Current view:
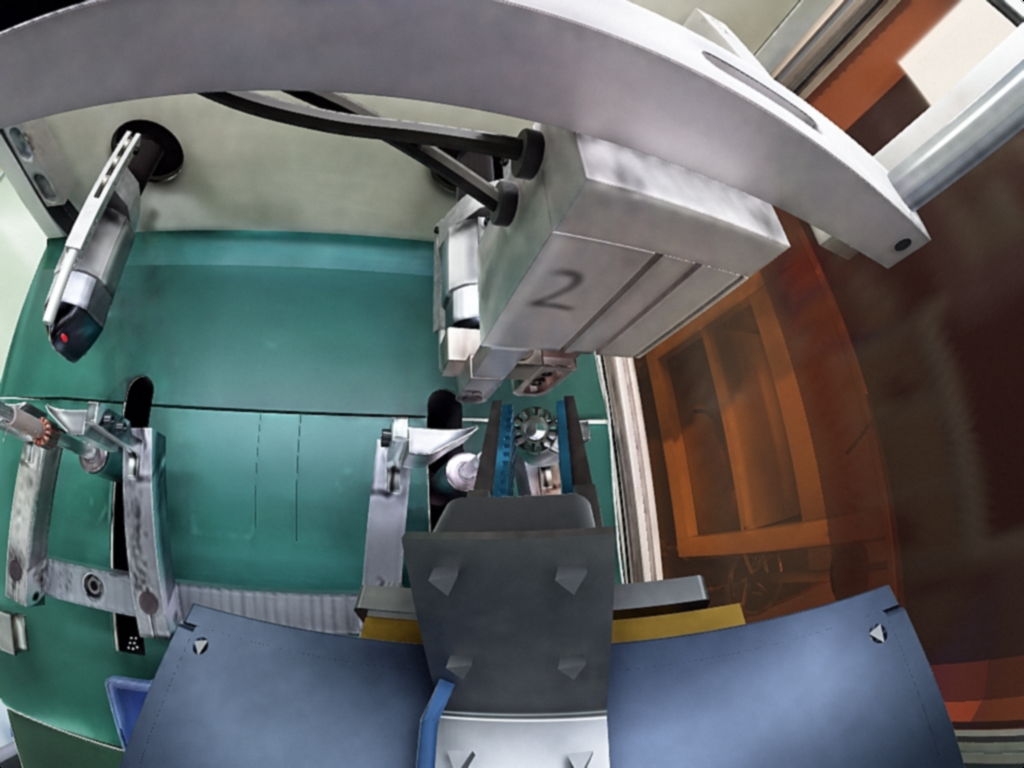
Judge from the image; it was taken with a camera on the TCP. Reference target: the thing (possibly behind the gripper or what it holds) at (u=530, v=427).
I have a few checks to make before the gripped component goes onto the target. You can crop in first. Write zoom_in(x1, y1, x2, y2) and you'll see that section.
zoom_in(480, 380, 580, 480)
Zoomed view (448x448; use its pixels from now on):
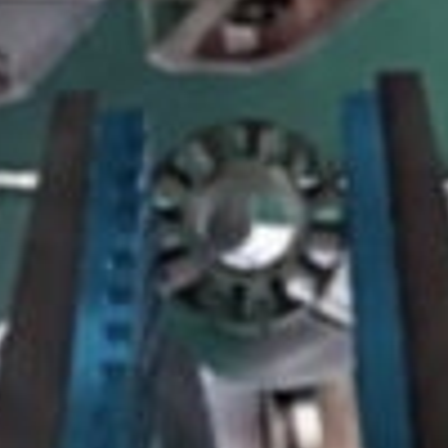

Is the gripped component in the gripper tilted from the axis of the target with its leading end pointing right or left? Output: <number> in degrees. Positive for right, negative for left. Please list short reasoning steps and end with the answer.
Leading end at [249, 238]
10 mm back along its center line: [245, 221]
If it were straight, that would be at [292, 210]
The difference has a component of 43.2 px left
At about 10.97 px/mm, that's 43.2 / 10.97 = 3.9 mm
Its rear end leans asin(3.9 / 10) = 23° that way, so its leading end points right
Final answer: 23

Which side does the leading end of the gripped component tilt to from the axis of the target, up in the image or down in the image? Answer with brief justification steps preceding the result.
Leading end at [249, 238]
10 mm back along its center line: [245, 221]
If it were straight, that would be at [292, 210]
The difference has a component of 13.0 px down in the image
At about 11.36 px/mm, that's 13.0 / 11.36 = 1.1 mm
Its rear end leans asin(1.1 / 10) = 6° that way, so its leading end points up in the image
Final answer: Up

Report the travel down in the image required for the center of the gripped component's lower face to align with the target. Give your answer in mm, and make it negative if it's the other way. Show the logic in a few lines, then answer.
Leading end at [249, 238], target at [224, 210]
Gap along the axis ≈ 5.0 mm
Pushed straight on, it lands at [229, 251]
Its miss has a component of 40.3 px down in the image
Scale that way ≈ 10.48 px/mm
Offset = 40.3 / 10.48 = 3.8 mm
Final answer: -3.8
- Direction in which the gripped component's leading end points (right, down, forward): [0.08, 0.25, 0.96]
